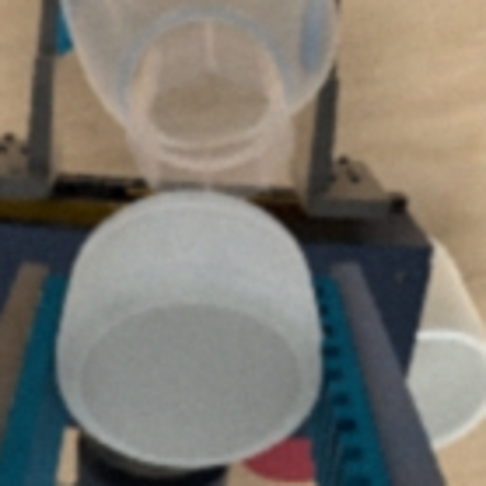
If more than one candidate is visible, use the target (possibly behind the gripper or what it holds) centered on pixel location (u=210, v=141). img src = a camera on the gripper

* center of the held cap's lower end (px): (190, 283)
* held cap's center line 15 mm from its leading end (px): (190, 352)
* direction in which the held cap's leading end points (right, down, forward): [0.03, -0.33, 0.94]
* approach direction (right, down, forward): [0.03, -0.42, 0.91]
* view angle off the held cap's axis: 36 deg
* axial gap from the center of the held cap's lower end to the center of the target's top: 25.9 mm
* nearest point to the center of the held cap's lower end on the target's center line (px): (215, 240)
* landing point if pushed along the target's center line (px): (189, 181)
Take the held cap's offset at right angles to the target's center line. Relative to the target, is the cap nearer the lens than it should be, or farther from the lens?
Farther
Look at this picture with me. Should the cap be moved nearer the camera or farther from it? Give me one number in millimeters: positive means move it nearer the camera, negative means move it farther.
+7.6 mm
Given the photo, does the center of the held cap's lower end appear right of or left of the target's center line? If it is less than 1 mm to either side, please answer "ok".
left
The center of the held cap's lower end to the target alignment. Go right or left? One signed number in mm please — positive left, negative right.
-3.6
